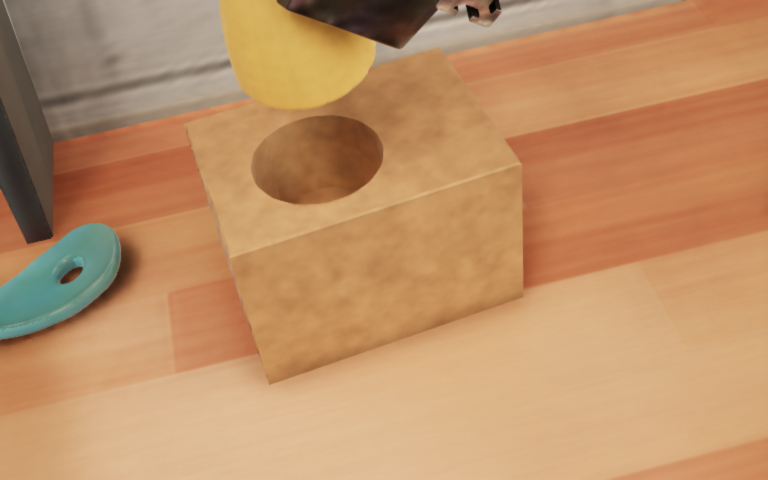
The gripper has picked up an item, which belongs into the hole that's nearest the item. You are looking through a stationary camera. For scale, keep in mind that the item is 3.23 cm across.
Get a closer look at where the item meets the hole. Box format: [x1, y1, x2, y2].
[200, 0, 520, 320]
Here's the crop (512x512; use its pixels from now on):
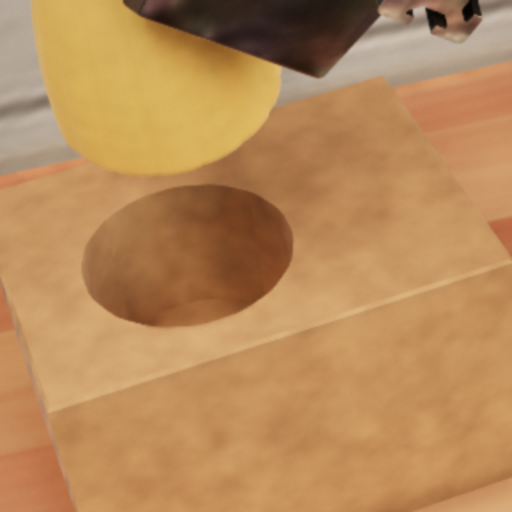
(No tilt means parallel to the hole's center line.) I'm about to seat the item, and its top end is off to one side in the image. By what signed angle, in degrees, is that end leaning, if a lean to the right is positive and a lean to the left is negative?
-4°
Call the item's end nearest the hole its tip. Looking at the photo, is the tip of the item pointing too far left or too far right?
It's pointing too far right.
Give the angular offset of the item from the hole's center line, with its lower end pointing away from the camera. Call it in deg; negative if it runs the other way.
+11
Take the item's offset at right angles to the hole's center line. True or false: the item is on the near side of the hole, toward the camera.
True
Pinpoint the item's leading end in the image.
(167, 88)
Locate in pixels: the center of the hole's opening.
(187, 252)
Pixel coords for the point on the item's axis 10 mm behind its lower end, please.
(152, 38)
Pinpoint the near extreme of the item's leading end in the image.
(187, 174)
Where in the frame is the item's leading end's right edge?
(280, 60)
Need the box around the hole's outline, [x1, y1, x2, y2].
[81, 184, 293, 326]
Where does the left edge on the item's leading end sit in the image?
(55, 116)
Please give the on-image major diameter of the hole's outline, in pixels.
213
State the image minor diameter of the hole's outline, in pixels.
138
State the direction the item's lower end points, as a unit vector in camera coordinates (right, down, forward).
[0.15, 0.53, 0.84]
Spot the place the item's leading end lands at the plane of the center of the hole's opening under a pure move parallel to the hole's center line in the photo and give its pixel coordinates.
(201, 261)
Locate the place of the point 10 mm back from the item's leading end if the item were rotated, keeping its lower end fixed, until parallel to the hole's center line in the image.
(156, 28)
